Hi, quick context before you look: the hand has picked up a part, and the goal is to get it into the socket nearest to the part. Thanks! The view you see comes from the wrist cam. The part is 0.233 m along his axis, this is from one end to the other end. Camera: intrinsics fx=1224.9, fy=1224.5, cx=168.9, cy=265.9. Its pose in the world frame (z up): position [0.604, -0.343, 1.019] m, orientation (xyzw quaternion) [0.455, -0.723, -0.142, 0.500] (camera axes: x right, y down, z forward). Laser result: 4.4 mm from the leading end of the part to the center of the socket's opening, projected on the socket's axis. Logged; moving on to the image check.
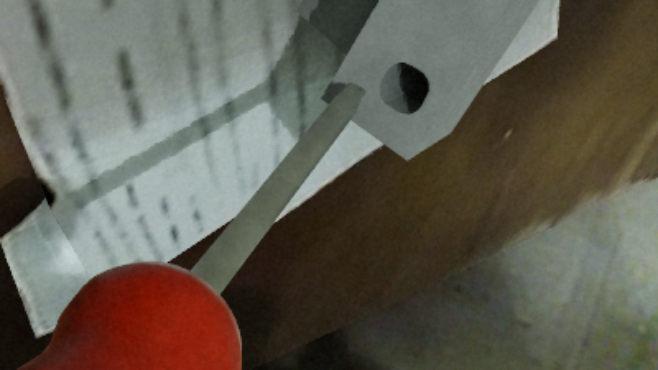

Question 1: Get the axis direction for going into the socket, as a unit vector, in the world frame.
[-0.59, -0.76, -0.27]
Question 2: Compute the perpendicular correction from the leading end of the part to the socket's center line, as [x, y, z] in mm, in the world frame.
[2.2, -4.3, 7.5]
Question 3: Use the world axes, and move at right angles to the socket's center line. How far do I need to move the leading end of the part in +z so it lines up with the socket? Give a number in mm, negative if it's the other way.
+8
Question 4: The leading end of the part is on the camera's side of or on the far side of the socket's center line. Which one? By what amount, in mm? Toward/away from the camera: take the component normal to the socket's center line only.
8 mm to the far side
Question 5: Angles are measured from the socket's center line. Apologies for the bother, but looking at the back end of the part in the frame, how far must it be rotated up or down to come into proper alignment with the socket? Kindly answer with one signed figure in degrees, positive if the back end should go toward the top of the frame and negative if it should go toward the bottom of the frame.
+9°
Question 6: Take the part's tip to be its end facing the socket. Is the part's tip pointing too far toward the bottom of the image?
No
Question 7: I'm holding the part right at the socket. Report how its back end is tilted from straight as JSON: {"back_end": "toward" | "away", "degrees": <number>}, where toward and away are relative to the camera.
{"back_end": "toward", "degrees": 6}
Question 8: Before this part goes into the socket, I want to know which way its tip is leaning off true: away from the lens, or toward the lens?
Away from the lens
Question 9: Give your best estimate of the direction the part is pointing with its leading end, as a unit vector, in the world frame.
[-0.55, -0.71, -0.45]
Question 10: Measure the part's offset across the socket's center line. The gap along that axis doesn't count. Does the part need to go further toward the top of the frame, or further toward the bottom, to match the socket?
Further toward the bottom
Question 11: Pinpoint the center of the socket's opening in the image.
(404, 88)
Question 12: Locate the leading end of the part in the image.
(358, 87)
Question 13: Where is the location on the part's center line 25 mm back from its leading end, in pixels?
(332, 121)
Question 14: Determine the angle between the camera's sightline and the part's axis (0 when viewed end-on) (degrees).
20
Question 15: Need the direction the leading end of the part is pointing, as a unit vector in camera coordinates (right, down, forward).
[0.35, -0.40, 0.85]
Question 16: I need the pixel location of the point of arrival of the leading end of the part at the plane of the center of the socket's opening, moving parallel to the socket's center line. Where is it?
(366, 84)
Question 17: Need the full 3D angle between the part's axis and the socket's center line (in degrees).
11
